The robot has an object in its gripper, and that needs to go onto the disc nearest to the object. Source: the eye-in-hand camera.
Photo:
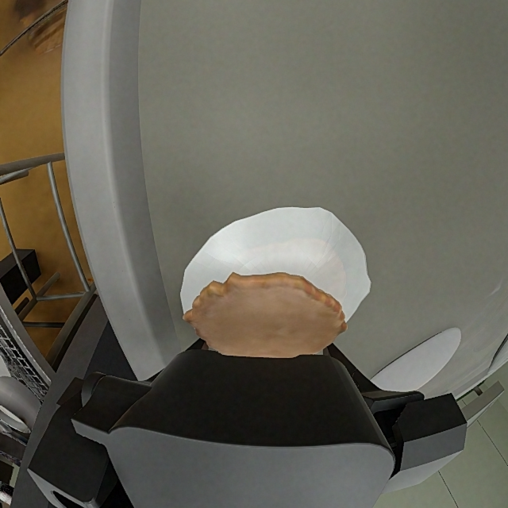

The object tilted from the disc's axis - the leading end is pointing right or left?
right
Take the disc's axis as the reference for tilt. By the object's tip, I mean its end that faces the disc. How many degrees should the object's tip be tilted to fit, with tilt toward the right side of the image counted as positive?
-17°
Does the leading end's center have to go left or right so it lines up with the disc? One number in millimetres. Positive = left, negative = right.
-15.7
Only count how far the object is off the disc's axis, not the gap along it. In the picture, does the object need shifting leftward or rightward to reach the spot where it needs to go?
It needs shifting rightward.
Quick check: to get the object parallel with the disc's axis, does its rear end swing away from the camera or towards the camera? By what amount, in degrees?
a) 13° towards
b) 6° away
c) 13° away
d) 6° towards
a
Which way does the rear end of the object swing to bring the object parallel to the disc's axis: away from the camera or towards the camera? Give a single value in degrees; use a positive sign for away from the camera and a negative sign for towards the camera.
-13
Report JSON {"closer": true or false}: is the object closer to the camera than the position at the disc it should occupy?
{"closer": true}
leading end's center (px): (265, 323)
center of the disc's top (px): (284, 302)
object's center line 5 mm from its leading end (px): (265, 330)
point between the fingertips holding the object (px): (265, 345)
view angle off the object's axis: 58°
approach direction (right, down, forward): [-0.15, -0.42, 0.89]
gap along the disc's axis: 20.9 mm
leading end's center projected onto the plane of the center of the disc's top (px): (259, 303)
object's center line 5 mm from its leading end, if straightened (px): (267, 328)
